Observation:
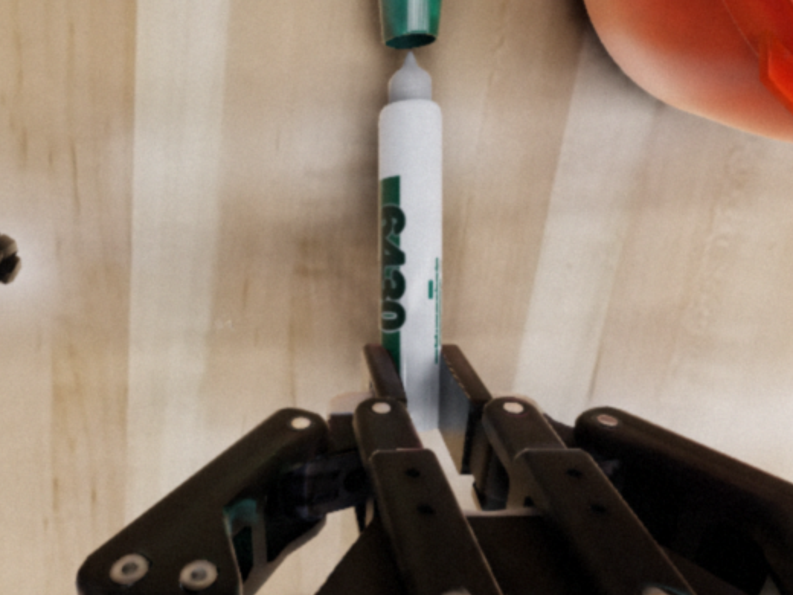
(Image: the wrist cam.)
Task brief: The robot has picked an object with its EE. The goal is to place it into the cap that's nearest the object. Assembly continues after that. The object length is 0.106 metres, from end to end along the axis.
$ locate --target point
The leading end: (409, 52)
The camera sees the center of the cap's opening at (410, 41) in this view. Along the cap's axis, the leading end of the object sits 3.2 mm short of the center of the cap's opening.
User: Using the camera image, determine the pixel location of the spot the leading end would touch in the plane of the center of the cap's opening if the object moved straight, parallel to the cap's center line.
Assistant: (410, 39)
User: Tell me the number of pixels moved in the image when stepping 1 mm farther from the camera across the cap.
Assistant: 1.0
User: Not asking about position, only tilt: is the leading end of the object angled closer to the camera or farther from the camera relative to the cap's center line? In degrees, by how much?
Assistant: 8° farther
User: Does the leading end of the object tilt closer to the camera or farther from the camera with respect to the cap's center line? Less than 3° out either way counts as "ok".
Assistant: farther
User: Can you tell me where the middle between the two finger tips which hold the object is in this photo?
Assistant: (406, 371)
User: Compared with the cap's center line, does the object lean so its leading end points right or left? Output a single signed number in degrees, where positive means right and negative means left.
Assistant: 0
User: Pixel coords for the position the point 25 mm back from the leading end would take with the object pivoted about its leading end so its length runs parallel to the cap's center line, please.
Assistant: (409, 147)
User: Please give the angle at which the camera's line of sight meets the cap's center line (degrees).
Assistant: 76
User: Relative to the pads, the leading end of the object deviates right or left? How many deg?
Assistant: 1° left
